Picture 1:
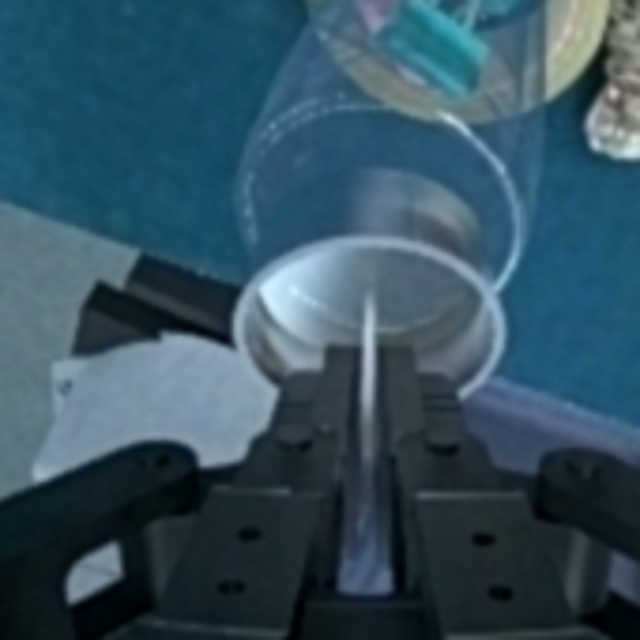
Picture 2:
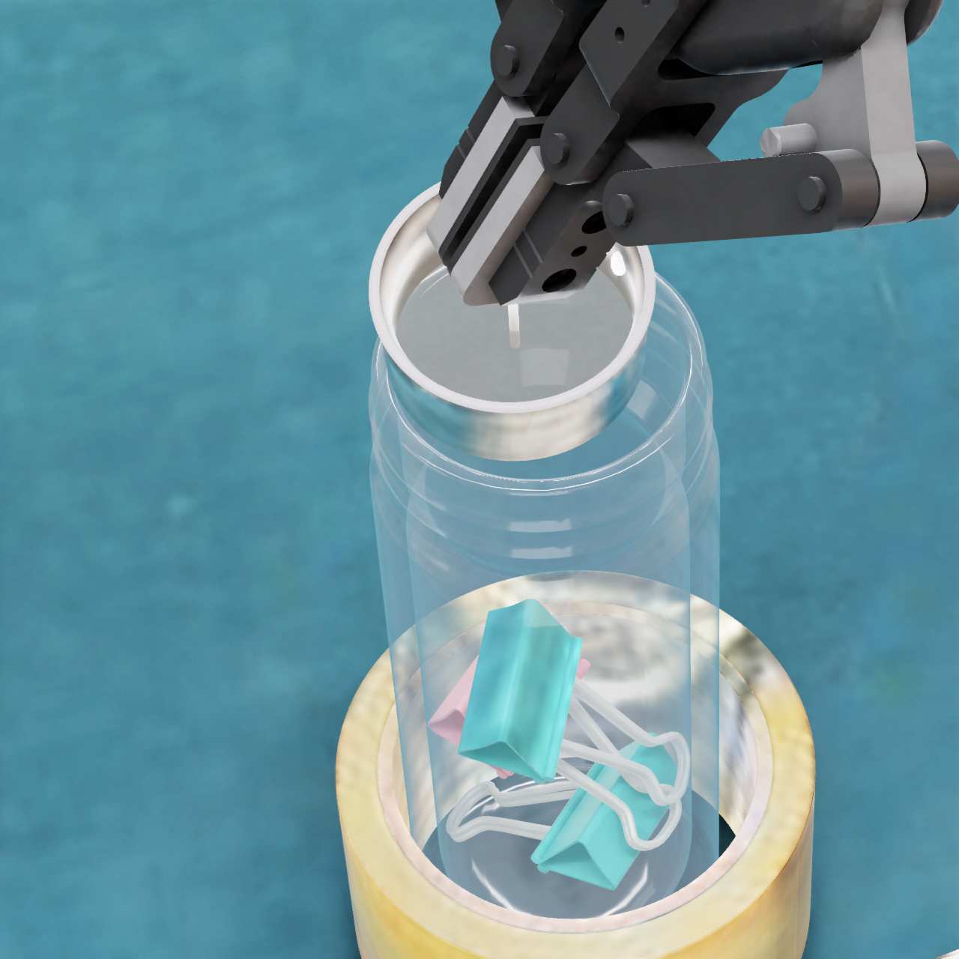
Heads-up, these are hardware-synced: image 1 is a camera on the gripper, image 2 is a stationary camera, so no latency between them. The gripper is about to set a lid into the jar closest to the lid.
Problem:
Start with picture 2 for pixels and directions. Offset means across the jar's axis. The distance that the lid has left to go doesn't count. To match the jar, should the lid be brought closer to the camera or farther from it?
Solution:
Farther

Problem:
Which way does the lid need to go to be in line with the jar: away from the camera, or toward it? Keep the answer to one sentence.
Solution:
It needs to go away from the camera.

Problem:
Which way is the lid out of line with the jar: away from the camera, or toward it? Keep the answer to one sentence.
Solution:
It is out of line toward the camera.

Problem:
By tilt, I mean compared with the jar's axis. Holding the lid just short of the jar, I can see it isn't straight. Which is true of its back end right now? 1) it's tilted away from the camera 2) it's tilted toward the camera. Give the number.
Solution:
2

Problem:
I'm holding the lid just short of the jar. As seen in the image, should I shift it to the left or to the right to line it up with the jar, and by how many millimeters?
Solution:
To the right, 4 mm

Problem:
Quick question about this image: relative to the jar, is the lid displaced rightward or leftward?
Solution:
It's displaced leftward.
